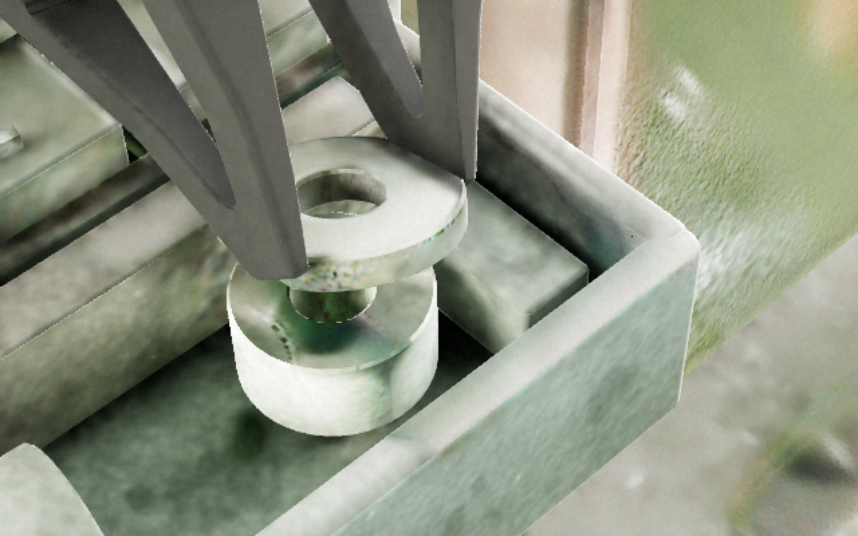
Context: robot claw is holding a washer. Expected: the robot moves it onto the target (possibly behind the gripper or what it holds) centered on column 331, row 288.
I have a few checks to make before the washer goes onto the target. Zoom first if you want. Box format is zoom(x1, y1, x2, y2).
zoom(110, 0, 560, 450)
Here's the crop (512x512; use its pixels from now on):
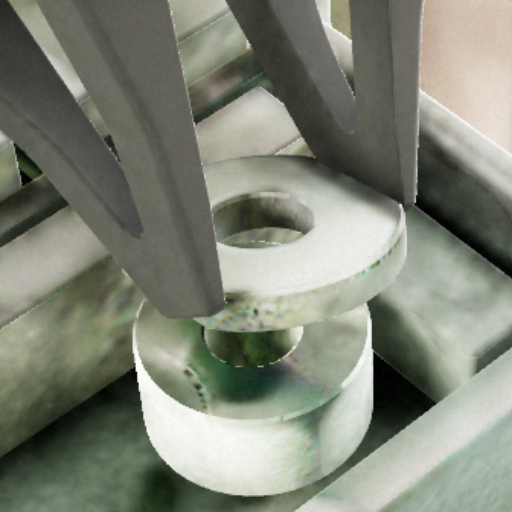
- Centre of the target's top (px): x=251, y=327
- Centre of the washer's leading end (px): x=264, y=257
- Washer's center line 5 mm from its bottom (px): x=262, y=230
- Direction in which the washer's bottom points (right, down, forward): [0.06, 0.85, 0.52]
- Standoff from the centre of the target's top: 16.4 mm
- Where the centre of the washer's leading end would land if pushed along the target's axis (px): x=269, y=323
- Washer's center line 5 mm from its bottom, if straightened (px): x=262, y=236
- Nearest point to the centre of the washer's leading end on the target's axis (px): x=245, y=261

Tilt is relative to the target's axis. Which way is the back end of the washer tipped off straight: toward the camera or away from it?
The back end is tipped away from the camera.

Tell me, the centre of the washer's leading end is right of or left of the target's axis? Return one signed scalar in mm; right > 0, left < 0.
3.1

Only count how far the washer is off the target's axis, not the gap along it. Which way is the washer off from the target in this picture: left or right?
right

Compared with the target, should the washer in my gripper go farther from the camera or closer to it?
It should go closer to the camera.

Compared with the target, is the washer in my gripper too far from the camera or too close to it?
It's too far from the camera.

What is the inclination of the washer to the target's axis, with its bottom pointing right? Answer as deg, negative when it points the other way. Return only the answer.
1
